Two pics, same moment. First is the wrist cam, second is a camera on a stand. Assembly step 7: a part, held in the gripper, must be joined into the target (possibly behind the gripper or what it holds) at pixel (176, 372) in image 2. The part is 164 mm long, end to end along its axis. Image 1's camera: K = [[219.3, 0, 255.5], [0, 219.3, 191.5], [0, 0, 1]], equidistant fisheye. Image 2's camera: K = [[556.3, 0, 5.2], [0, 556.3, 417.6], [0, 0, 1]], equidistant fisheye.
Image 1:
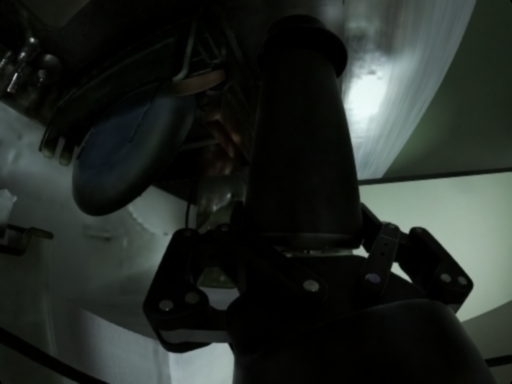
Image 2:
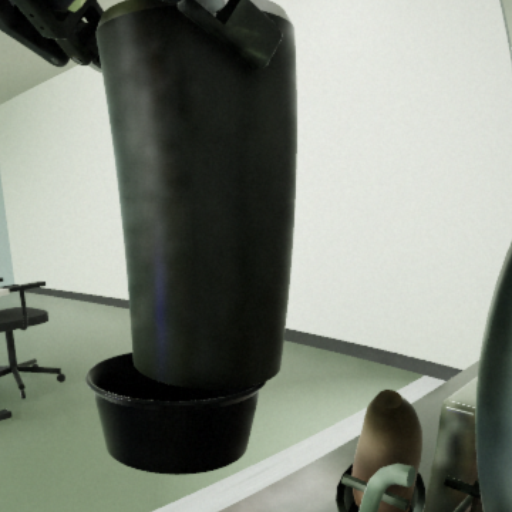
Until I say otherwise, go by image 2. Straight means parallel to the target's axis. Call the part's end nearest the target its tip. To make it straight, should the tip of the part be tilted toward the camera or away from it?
The tip should be tilted 3° toward the camera.
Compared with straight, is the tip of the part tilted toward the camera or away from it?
The tip is tilted 3° away from the camera.
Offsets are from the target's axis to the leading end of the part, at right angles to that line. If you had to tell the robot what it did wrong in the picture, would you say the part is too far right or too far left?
I'd say it's too far right.
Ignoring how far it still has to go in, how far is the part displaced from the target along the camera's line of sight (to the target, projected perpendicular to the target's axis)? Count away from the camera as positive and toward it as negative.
+5.3 mm
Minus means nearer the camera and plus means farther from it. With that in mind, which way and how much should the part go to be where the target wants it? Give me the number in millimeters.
-5.3 mm
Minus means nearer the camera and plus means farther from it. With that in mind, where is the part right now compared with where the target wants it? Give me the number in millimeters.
+5.3 mm
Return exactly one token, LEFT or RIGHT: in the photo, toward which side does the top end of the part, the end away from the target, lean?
RIGHT
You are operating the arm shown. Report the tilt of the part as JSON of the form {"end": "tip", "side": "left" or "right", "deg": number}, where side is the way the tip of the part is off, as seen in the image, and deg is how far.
{"end": "tip", "side": "left", "deg": 2}
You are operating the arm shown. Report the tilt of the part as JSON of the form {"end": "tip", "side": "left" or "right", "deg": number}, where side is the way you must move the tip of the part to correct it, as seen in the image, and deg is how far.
{"end": "tip", "side": "right", "deg": 2}
